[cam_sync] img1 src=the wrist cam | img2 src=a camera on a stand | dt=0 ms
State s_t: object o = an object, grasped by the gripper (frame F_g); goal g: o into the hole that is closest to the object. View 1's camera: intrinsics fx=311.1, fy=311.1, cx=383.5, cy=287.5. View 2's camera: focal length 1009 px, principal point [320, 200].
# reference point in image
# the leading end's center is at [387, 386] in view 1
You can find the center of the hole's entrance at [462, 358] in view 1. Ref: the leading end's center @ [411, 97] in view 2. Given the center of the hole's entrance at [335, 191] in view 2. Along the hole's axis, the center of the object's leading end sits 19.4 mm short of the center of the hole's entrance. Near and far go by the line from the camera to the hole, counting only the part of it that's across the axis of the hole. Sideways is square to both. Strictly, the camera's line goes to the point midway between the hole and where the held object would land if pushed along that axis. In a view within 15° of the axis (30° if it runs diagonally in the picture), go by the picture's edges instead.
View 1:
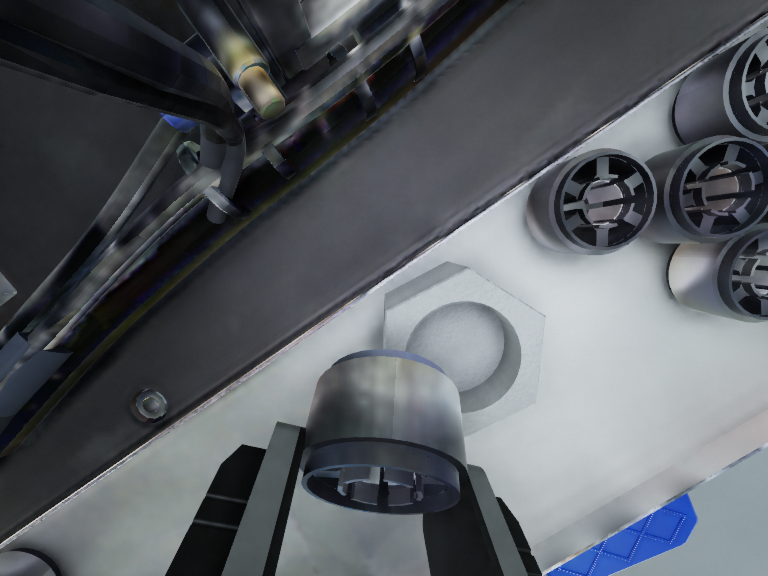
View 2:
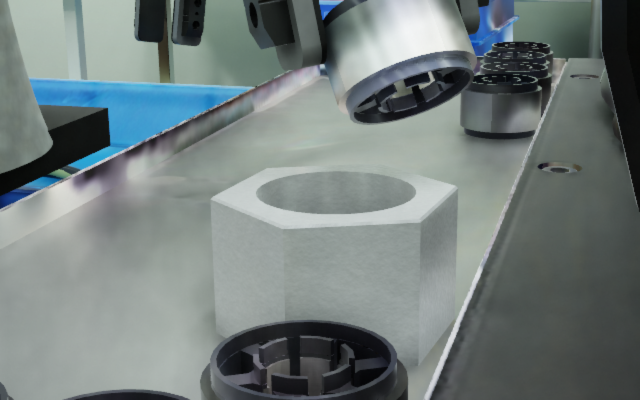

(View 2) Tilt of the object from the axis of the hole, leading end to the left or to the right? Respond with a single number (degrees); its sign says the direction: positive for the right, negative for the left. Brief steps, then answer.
Leading end at [411, 97]
20 mm back along its center line: [386, 24]
If it were straight, that would be at [412, 14]
The difference has a component of 25.4 px to the left
At about 4.1 px/mm, that's 25.4 / 4.1 = 6.2 mm
Its back end leans asin(6.2 / 20) = 18° that way, so its leading end points to the right
So: 18
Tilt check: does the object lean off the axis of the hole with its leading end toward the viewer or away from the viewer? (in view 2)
Toward
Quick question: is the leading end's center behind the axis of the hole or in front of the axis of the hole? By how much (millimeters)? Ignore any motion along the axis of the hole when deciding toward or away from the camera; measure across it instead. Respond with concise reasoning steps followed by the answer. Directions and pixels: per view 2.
View 2: leading end at [411, 97], hole at [335, 191]
View 1: leading end at [387, 386], hole at [462, 358]
Let g be the gap along the axis, d the offset away from view 2's camera, and s the offset to the right in view 2
s ≈ 18.2 mm
In view 2 it looks 22.9 mm out along the axis: 0.96 g + 0.27 d - 0.01 s = 22.9
In view 1 it looks -20.2 mm across the axis (right is positive): -0.97 d - 0.23 s = -20.2
Solving: g = 19.4 mm, d = 16.5 mm
So: 16.5 mm behind
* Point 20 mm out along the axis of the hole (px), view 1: [482, 387]
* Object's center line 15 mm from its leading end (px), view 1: [383, 447]
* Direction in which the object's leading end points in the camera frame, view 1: [0.08, -0.67, 0.74]
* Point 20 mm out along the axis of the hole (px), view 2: [335, 107]
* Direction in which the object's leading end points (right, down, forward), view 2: [0.30, 0.93, -0.24]
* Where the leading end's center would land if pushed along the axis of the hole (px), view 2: [410, 173]
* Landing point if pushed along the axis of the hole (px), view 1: [386, 359]
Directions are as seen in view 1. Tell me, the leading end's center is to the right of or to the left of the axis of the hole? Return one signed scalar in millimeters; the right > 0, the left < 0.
-23.1
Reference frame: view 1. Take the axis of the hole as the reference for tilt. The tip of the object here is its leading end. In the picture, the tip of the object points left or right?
right
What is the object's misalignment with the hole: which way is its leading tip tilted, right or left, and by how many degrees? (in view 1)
Right, 15 degrees
